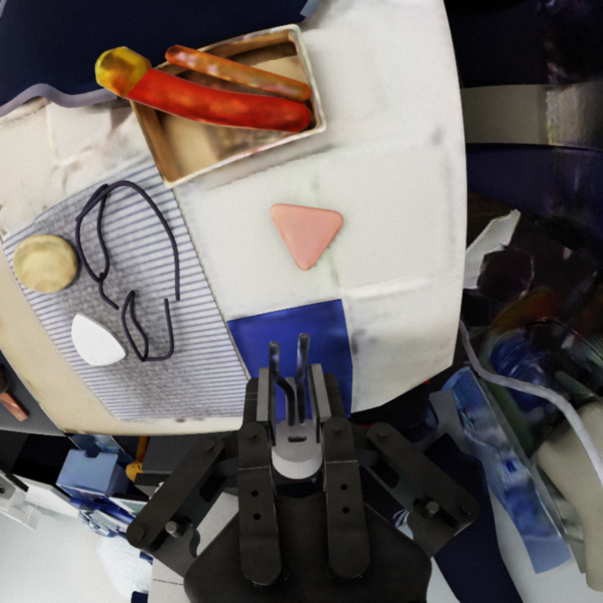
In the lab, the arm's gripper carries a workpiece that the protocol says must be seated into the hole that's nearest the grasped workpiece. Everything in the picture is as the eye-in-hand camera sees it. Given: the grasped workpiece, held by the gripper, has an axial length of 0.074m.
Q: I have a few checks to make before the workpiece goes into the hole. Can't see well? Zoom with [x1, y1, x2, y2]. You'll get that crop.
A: [260, 350, 360, 450]
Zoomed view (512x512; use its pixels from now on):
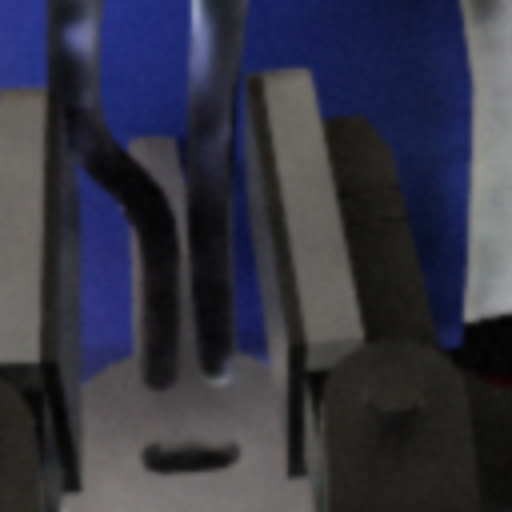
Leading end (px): x=189, y=381
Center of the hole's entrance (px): x=190, y=455
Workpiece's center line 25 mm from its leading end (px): x=187, y=257
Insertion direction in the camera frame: [-0.01, 0.85, 0.53]
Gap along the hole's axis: 13 mm
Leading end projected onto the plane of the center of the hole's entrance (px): x=189, y=436

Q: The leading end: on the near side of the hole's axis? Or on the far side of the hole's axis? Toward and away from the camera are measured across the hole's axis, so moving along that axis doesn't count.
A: Far side

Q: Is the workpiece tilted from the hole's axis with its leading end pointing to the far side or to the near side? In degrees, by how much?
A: 0°

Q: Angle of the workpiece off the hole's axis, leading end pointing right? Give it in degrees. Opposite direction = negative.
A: 0
